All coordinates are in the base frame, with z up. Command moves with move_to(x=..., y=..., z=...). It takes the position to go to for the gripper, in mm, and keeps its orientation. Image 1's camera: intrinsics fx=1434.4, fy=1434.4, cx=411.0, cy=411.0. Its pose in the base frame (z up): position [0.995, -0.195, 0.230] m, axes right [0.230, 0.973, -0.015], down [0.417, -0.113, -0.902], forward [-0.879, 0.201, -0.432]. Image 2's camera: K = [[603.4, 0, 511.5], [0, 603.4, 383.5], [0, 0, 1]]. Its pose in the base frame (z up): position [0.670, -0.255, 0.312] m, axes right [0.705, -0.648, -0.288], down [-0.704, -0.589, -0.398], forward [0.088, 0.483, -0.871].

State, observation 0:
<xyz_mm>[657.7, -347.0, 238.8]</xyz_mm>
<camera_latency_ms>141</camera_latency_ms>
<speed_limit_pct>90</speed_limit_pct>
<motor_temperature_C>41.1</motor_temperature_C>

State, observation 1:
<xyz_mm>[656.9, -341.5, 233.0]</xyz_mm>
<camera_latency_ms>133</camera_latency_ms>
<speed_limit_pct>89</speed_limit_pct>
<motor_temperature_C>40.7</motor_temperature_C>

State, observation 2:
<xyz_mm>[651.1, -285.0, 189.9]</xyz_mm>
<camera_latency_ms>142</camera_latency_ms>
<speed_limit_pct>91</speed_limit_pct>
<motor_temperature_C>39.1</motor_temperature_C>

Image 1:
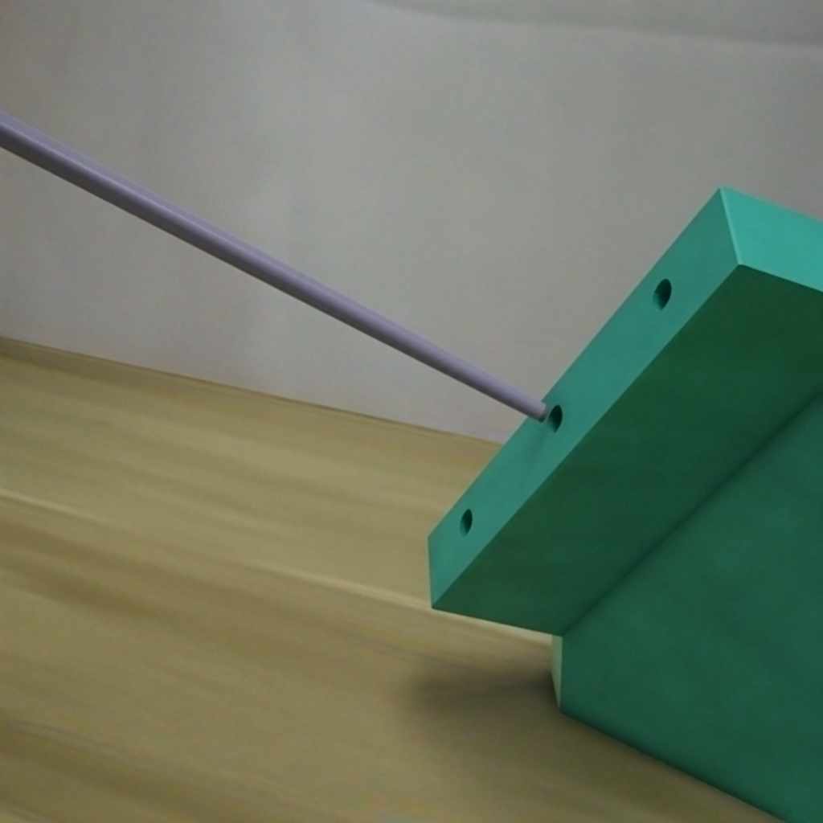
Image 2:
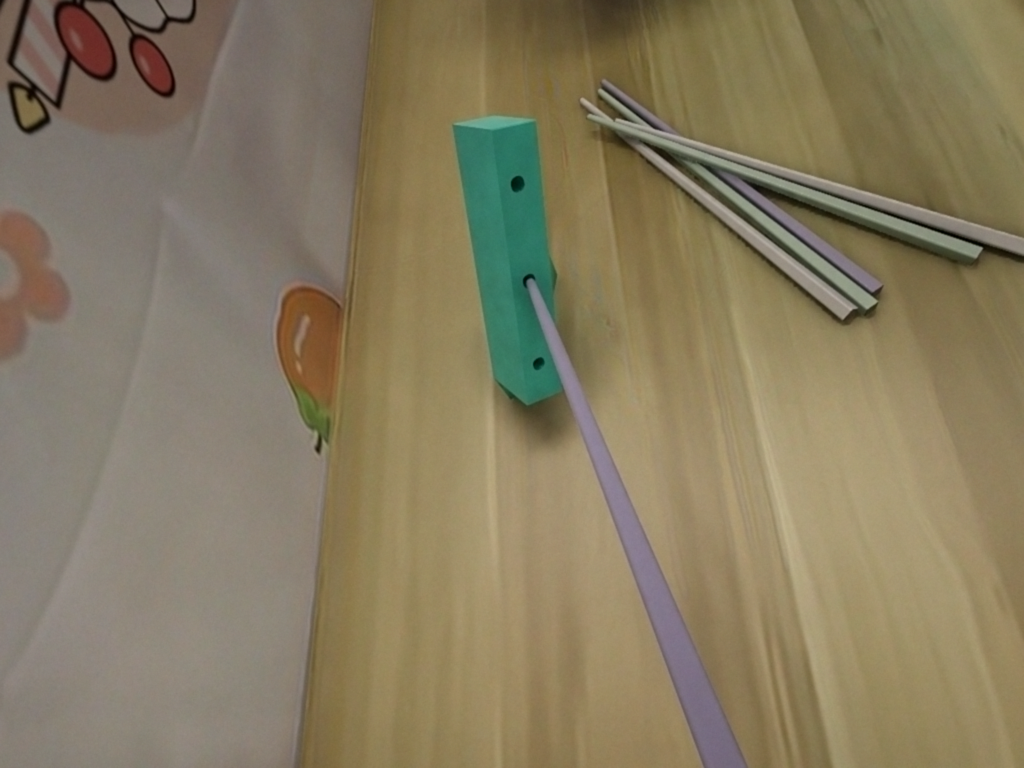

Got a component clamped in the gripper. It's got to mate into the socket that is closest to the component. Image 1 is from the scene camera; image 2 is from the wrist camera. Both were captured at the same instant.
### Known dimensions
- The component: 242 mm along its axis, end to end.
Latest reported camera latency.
142 ms

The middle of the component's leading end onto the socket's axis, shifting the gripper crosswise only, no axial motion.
move_to(x=651.5, y=-285.2, z=189.5)

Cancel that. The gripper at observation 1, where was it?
[656.9, -341.5, 233.0]

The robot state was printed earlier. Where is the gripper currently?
[651.1, -285.0, 189.9]
